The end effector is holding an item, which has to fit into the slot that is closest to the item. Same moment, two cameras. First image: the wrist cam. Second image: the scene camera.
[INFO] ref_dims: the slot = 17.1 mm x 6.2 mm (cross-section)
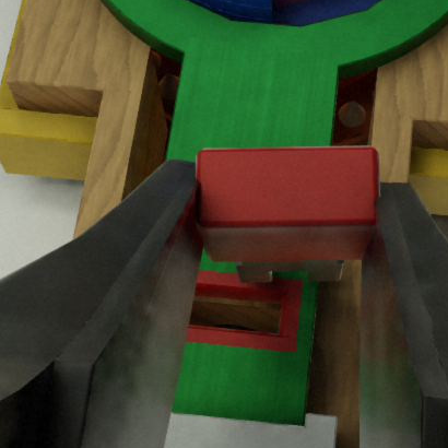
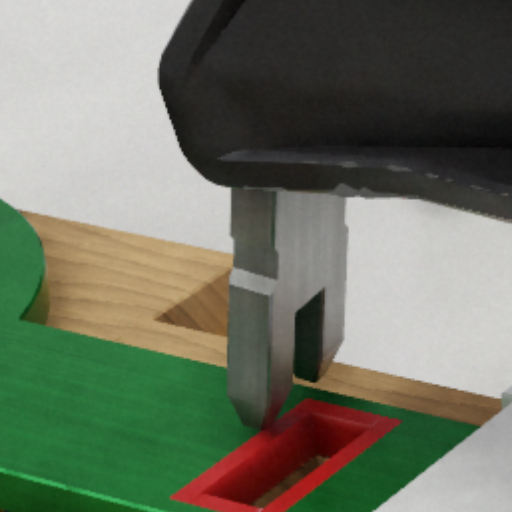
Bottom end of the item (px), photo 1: [289, 271]
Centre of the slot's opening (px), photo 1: [227, 308]
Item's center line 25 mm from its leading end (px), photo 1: [289, 236]
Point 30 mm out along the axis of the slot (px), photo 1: [216, 238]
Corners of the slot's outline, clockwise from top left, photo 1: [175, 283], [284, 294], [279, 333], [169, 322]
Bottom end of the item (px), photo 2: [284, 399]
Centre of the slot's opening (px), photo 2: [287, 459]
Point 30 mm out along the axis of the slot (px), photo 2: [254, 180]
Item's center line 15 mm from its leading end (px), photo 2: [289, 271]
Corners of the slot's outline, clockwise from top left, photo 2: [207, 491], [312, 414], [365, 427], [261, 505]
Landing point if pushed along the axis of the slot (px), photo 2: [285, 405]
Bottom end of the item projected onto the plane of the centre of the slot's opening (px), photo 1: [289, 272]
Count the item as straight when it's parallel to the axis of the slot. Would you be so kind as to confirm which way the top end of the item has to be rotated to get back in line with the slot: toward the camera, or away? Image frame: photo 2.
Away
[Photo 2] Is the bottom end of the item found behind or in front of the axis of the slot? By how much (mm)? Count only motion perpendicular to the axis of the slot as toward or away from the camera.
Behind, 11.7 mm
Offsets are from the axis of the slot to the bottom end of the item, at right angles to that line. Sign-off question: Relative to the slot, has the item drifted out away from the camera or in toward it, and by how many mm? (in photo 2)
Out away from the camera, 11.7 mm
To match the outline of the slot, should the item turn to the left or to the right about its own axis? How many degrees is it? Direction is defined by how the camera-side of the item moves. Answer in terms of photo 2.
Left, 7°
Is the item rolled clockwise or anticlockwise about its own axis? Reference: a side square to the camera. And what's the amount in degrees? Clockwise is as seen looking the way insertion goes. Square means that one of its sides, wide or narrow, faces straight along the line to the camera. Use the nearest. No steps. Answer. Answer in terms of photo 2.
Clockwise, 28°
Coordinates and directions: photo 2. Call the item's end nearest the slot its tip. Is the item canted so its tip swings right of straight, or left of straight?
Left
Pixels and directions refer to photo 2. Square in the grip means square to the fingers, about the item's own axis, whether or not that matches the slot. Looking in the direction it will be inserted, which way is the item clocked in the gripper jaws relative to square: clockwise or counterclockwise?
Counterclockwise
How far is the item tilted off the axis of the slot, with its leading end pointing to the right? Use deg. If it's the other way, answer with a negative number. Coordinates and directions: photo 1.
1
